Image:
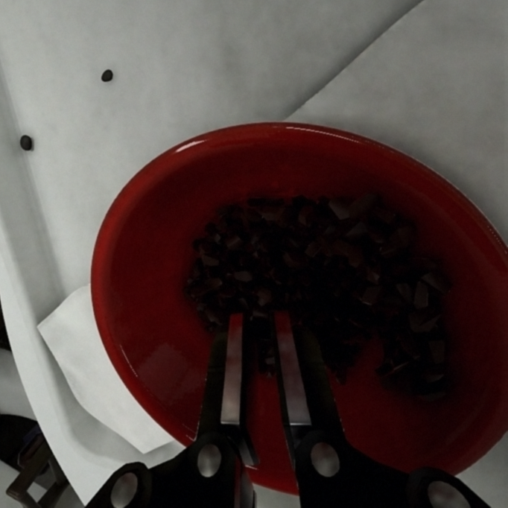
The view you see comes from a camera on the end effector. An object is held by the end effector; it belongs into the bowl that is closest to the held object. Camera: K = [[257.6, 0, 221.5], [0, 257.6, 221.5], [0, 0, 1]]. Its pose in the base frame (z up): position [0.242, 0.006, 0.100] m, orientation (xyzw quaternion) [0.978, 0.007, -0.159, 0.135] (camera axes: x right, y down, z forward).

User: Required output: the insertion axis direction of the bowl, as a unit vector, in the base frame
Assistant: [0.00, 0.00, -1.00]
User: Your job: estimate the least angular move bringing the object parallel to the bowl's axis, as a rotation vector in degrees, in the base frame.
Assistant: [-2, -10, 0]
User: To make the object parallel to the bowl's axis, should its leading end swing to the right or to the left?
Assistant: Right
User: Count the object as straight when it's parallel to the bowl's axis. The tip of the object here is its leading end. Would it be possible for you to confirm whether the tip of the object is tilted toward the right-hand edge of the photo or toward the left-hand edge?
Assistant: It is tilted toward the left-hand edge.
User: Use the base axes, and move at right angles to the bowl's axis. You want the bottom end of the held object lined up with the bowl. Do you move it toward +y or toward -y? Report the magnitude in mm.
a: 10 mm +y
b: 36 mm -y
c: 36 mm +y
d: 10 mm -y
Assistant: d
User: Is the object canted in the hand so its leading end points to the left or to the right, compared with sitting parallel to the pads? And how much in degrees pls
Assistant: 1° right
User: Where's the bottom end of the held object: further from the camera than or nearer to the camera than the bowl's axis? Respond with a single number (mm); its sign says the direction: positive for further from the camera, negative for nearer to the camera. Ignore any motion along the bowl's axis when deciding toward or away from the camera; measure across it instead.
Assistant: -10
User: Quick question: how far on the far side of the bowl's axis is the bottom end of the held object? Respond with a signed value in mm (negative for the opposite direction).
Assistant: -10
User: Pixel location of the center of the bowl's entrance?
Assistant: x=263, y=343
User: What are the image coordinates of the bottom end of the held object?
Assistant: x=262, y=325
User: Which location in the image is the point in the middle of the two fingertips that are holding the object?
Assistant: x=263, y=330
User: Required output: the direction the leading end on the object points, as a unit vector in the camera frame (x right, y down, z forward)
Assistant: [0.15, -0.30, 0.94]
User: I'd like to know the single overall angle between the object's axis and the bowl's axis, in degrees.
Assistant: 10
